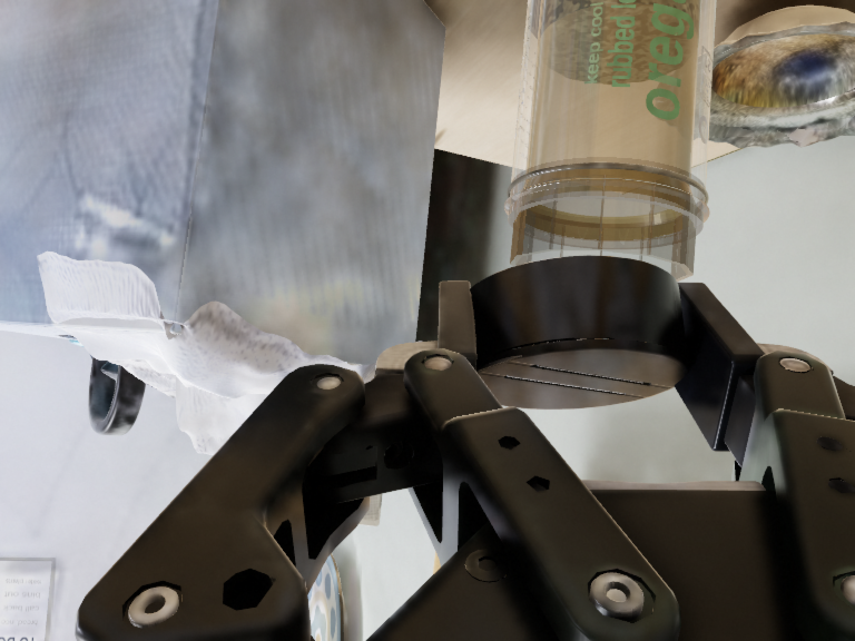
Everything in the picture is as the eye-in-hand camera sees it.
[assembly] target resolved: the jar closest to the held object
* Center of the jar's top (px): (598, 270)
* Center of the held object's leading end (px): (566, 302)
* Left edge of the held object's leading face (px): (460, 310)
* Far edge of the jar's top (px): (595, 286)
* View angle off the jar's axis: 78.1 degrees
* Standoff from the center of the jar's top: 10 mm
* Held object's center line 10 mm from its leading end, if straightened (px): (563, 344)
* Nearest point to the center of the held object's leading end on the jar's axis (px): (595, 310)
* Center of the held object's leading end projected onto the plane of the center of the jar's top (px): (570, 260)
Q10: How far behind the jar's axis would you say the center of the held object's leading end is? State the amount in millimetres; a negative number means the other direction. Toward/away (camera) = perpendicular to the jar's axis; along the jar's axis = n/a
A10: -9
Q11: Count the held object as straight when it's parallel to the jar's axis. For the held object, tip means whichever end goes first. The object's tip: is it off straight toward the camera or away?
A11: Away, by 12.9°.
